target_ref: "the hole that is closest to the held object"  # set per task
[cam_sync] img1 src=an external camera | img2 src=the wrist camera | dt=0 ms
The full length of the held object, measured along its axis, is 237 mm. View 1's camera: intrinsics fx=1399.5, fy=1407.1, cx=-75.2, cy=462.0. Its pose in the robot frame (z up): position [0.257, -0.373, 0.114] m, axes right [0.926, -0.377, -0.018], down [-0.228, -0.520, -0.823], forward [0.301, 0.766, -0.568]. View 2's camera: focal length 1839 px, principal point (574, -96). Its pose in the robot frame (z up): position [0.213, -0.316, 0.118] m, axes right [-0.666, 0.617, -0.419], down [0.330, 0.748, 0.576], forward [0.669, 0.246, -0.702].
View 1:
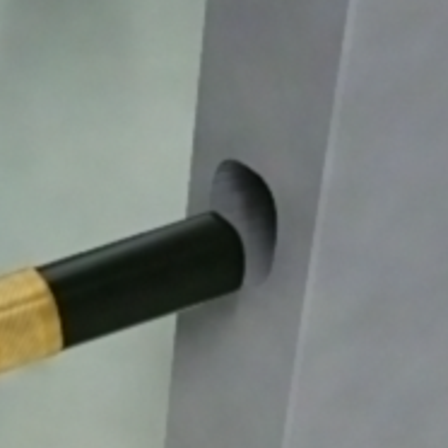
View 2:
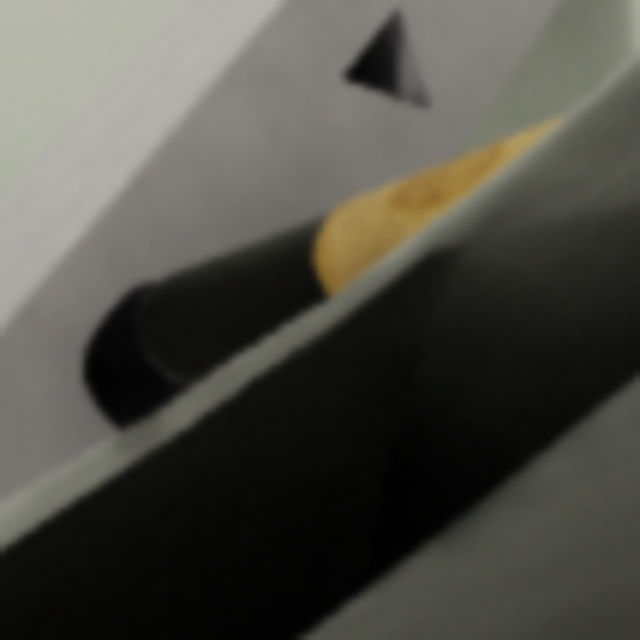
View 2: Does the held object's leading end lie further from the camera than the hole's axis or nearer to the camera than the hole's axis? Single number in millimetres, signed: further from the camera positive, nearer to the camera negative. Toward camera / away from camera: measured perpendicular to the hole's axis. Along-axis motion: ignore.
0.6
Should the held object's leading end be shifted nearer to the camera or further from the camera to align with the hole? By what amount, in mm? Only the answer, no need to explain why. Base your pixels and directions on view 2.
0.6 mm nearer
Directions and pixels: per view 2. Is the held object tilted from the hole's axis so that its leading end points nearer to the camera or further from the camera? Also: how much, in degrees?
10° nearer
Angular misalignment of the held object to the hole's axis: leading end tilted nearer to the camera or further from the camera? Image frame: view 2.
nearer
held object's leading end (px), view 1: (231, 248)
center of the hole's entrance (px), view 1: (241, 223)
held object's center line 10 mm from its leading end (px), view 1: (124, 284)
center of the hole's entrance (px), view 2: (161, 366)
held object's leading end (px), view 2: (173, 331)
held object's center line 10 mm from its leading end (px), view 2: (277, 293)
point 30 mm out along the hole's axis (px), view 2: (440, 279)
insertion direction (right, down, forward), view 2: [-0.67, 0.33, 0.67]
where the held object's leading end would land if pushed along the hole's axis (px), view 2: (160, 336)
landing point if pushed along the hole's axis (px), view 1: (248, 245)
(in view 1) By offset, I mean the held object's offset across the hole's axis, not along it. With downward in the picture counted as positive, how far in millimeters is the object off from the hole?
+2.0 mm
